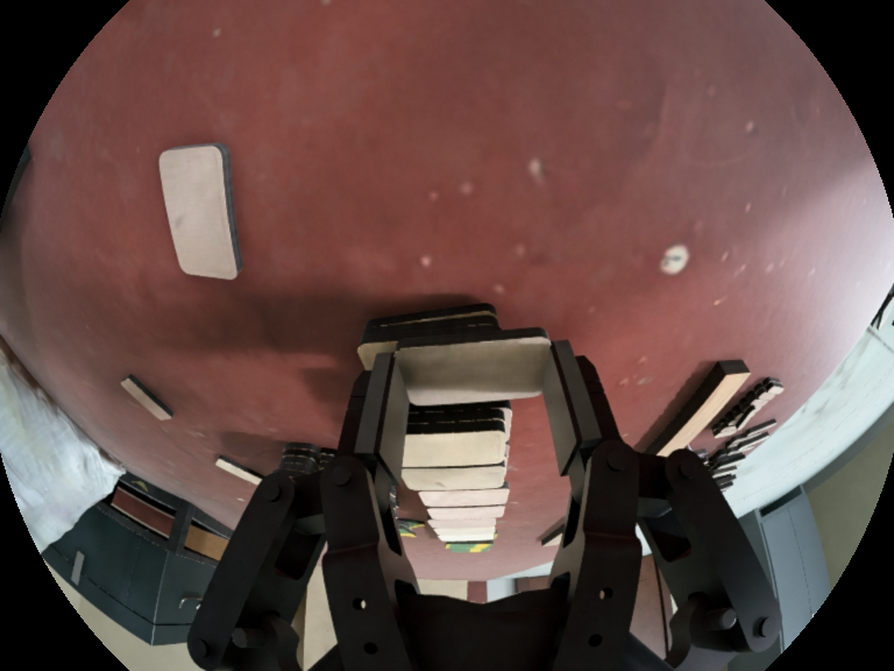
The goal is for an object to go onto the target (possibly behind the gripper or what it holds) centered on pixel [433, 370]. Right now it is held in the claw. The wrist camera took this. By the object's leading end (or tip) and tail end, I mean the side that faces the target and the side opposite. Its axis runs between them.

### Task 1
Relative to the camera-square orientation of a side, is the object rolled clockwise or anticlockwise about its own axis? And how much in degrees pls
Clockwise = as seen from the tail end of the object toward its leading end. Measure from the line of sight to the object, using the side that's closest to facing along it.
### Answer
Anticlockwise, 2°
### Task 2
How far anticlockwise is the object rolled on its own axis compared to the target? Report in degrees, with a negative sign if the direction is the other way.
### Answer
0
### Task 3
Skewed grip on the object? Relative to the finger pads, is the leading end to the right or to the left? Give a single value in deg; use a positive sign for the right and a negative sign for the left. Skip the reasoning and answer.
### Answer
0
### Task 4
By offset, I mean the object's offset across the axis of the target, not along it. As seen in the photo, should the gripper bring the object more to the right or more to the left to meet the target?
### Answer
It should bring it more to the left.
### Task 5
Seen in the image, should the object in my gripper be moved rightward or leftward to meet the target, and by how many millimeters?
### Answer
Leftward, 13 mm
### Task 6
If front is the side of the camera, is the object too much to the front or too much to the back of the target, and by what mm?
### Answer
Too much to the front, 3 mm.
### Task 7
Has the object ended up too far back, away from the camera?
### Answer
No
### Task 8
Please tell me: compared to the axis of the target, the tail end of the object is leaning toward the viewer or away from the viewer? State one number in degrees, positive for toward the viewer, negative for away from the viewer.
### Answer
1
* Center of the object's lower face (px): [473, 364]
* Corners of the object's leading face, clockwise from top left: [392, 338], [548, 325], [541, 385], [411, 395]
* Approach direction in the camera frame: [0.02, -0.68, 0.73]
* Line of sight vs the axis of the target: 49°
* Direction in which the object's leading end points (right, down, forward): [0.02, -0.66, 0.75]
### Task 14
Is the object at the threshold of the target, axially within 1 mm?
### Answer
Yes
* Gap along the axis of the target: 0 mm
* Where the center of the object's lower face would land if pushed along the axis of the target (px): [473, 363]
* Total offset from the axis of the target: 14 mm
